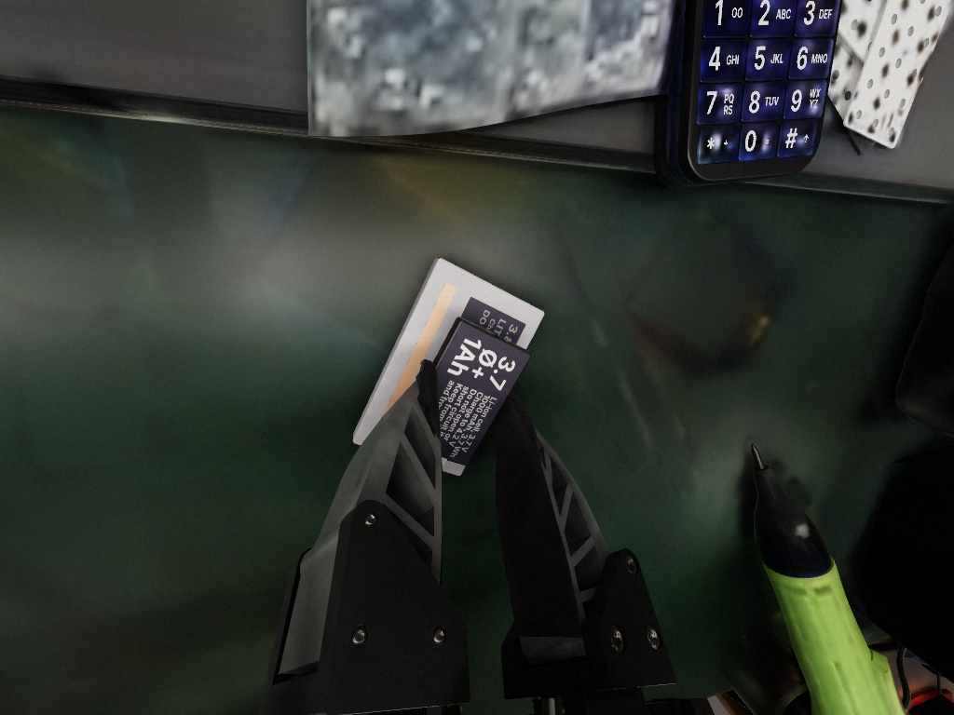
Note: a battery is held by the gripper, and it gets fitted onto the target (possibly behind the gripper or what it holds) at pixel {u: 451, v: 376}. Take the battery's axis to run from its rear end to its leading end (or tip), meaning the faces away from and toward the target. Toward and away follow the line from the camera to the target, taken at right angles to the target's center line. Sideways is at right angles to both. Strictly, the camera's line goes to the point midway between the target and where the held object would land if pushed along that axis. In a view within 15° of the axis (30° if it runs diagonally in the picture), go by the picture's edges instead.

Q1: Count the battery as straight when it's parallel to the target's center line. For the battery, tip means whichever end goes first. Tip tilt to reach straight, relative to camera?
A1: 7° away from the camera.
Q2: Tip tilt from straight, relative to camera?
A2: 7° toward the camera.
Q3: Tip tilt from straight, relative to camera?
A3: 7° toward the camera.
